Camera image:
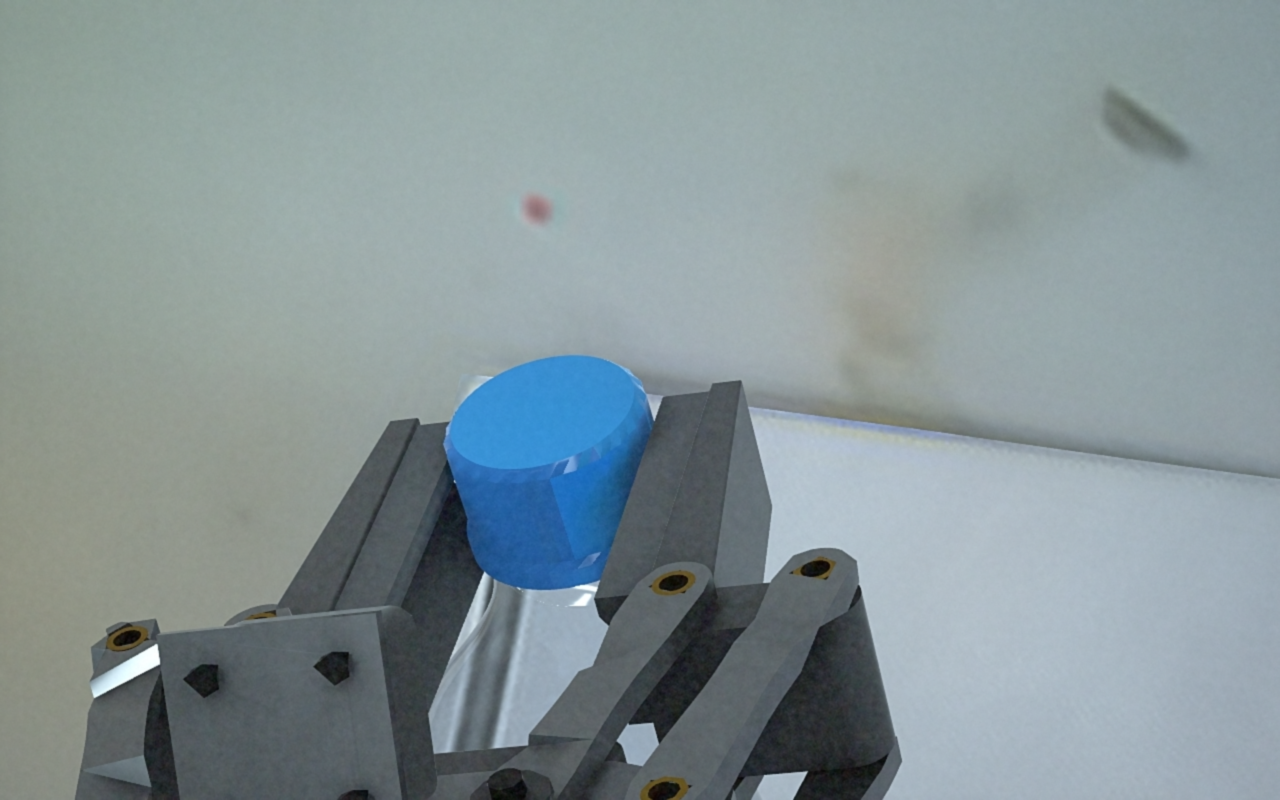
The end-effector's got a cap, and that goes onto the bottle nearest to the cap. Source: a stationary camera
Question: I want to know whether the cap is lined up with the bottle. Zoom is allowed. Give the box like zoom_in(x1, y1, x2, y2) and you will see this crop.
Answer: zoom_in(420, 360, 740, 680)
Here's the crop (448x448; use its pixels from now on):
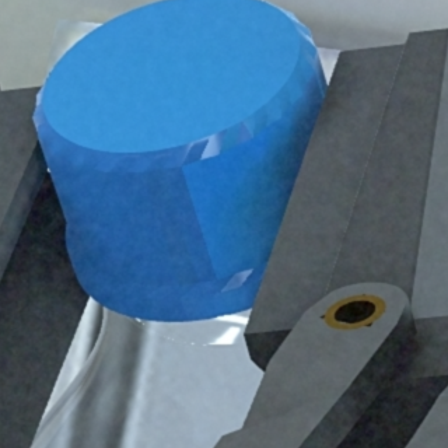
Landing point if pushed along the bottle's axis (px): [218, 270]
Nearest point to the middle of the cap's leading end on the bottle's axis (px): [222, 223]
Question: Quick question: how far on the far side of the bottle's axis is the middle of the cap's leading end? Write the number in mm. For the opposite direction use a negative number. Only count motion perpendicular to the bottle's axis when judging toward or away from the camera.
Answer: -0.5
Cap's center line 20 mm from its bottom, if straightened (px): [220, 76]
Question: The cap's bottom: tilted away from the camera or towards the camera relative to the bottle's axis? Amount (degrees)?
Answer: Towards, 1°
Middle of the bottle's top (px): [222, 267]
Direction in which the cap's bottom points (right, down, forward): [0.24, 0.80, 0.55]
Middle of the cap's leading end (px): [219, 225]
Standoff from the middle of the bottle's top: 6.1 mm
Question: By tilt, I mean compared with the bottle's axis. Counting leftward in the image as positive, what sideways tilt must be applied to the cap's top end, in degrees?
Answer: -15°
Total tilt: 15°
